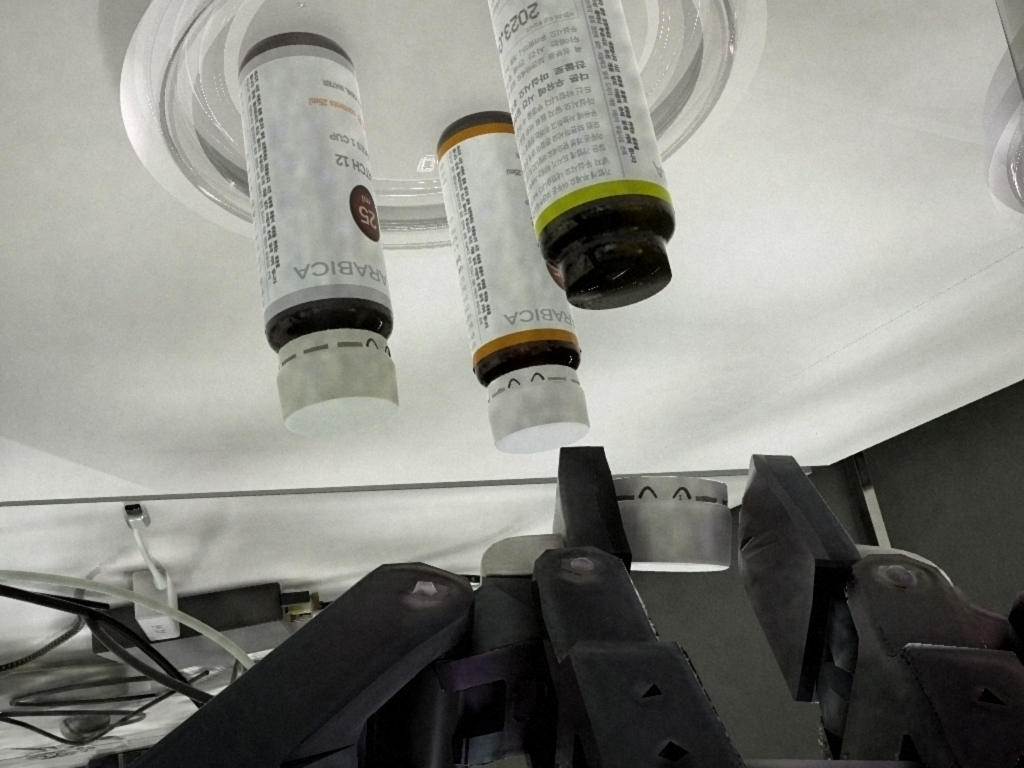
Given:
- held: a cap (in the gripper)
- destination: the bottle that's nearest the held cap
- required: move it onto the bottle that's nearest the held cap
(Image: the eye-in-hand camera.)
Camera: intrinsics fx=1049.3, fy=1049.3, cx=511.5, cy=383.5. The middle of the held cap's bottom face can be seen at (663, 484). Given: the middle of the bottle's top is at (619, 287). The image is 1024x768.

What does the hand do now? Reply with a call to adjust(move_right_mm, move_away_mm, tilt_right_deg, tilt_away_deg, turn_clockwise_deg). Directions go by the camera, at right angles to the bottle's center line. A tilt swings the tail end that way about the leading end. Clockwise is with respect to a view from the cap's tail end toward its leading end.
adjust(0.3, -6.0, 13, -4, 0)
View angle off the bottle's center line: 67.0 deg
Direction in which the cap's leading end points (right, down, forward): [0.03, -0.97, 0.22]
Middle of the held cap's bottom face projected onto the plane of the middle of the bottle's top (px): (620, 300)
